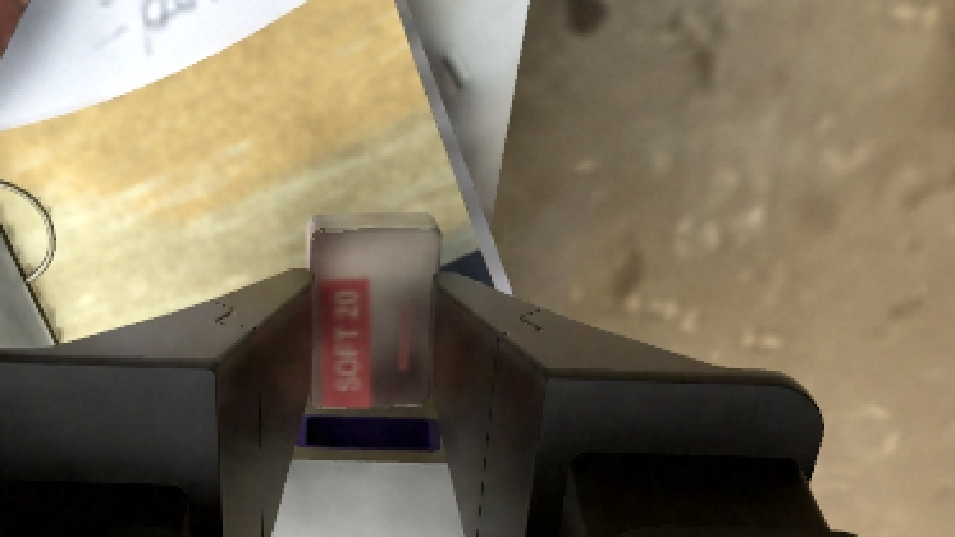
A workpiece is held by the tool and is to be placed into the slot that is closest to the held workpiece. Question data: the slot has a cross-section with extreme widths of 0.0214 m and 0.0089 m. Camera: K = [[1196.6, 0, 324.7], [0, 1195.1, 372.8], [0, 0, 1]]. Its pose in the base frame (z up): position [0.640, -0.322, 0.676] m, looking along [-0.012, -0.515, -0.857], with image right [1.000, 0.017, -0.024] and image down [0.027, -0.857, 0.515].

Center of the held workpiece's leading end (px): x=367, y=399
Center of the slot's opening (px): x=367, y=432
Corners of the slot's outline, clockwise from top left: x=306, y=416, x=428, y=420, x=431, y=449, x=304, y=445
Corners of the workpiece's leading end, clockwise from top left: x=306, y=390, x=422, y=386, x=430, y=408, x=310, y=411
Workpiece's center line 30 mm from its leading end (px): x=373, y=229
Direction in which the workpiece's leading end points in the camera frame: [-0.02, 0.90, 0.44]
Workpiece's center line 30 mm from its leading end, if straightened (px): x=374, y=236
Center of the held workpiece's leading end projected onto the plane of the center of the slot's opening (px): x=366, y=432
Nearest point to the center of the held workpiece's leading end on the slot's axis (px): x=369, y=398

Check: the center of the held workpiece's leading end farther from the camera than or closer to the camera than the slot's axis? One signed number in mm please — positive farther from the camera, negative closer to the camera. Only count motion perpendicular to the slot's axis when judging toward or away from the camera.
-0.1

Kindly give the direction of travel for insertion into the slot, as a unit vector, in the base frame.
[0.00, -1.00, 0.00]

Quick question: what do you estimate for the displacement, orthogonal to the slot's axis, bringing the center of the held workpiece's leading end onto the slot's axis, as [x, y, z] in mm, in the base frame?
[0.2, 0.0, 0.0]

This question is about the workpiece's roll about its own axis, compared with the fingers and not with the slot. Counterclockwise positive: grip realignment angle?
-7.5°

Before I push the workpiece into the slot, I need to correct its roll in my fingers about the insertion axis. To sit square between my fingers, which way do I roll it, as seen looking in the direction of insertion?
Clockwise

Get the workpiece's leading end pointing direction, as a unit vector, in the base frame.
[0.00, -1.00, 0.09]

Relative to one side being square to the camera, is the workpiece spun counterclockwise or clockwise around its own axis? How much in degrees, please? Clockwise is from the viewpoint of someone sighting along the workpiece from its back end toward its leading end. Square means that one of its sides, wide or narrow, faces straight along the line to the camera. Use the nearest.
Counterclockwise, 8.3 degrees

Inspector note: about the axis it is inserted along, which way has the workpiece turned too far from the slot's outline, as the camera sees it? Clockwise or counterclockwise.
counterclockwise

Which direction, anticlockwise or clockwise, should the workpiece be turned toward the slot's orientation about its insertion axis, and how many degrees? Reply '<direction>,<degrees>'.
clockwise,6.9

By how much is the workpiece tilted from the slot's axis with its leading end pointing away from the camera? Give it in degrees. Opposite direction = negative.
-5.1

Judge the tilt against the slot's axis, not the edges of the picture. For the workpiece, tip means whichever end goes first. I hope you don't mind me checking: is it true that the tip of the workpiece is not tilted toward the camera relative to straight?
No
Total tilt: 5.1 degrees
